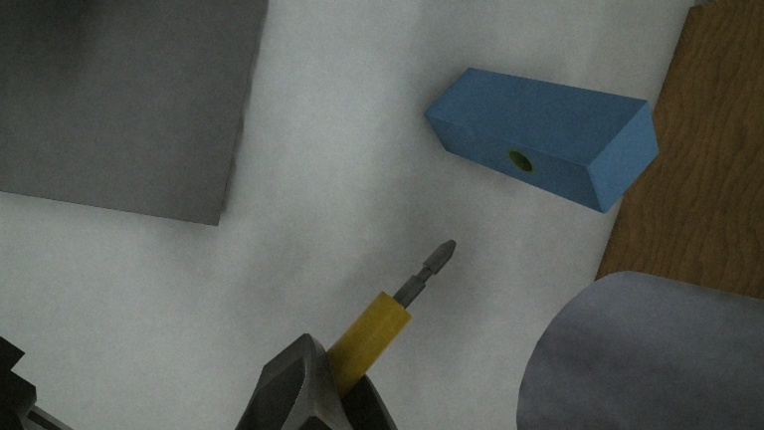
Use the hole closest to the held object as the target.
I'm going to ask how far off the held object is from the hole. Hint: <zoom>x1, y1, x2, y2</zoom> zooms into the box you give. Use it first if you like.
<zoom>330, 140, 560, 370</zoom>
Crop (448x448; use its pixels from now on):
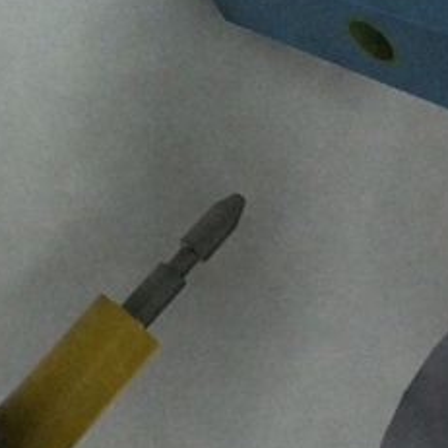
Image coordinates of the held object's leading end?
(241, 196)
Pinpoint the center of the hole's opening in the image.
(371, 40)
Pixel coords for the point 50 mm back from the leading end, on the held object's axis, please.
(49, 412)
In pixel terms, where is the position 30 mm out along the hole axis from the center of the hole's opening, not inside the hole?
(262, 157)
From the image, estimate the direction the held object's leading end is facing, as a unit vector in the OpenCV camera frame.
[0.67, -0.71, 0.21]
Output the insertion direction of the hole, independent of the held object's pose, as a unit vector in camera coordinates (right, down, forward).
[0.69, -0.71, 0.15]
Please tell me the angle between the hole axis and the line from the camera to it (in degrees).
66.2°
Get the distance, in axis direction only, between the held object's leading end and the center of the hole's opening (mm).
37.3 mm
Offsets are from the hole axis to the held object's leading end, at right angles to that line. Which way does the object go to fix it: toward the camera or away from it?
Toward the camera, 1.9 mm.
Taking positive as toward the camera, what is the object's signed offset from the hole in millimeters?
-1.9 mm
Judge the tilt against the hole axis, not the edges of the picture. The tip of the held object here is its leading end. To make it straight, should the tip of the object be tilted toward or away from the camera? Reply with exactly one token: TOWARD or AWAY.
TOWARD
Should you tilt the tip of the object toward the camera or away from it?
toward
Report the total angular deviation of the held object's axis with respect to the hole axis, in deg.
3.1°
